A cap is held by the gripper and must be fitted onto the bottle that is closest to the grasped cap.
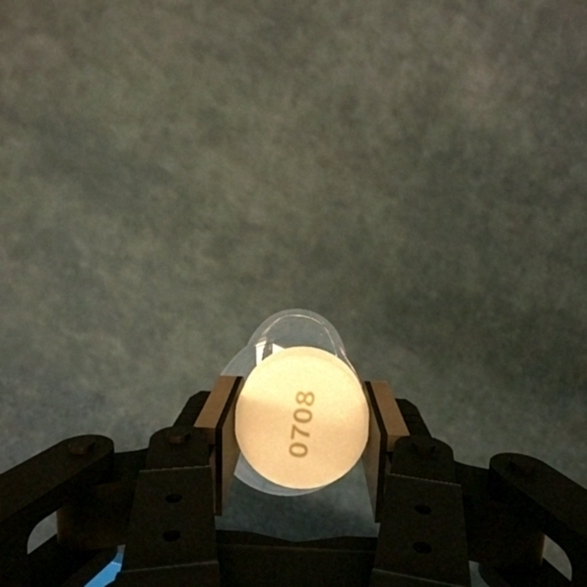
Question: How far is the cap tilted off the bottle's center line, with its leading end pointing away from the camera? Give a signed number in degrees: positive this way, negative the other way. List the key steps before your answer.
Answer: If it were straight, the cap would be seen about 15° from end-on
It's seen about 16° from end-on
Its back end leans 16 - 15 = 1° further from the camera, so its leading end points nearer to the camera
So: -1
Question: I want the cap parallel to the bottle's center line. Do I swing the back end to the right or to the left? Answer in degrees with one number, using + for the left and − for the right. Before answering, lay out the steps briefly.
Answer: Leading end at (302, 406)
10 mm back along its center line: (302, 416)
If it were straight, that would be at (301, 416)
The difference has a component of 0.3 px to the right
At about 3.65 px/mm, that's 0.3 / 3.65 = 0.1 mm
Its back end leans asin(0.1 / 10) = 1° that way, so its leading end points to the left
So: 1
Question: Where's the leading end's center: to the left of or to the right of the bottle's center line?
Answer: right
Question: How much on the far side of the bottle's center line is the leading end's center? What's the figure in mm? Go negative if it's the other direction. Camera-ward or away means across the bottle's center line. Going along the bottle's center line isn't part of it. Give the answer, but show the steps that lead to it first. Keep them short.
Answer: Leading end at (302, 406), bottle at (283, 447)
Gap along the axis ≈ 7.7 mm
Pushed straight on, it lands at (302, 399)
Its miss has a component of 50.1 px nearer to the camera
Scale that way ≈ 3.19 px/mm
Offset = 50.1 / 3.19 = 15.7 mm
So: -15.7
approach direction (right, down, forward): [0.03, -0.05, 1.00]
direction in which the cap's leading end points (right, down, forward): [0.03, -0.07, 1.00]
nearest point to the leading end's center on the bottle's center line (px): (281, 456)
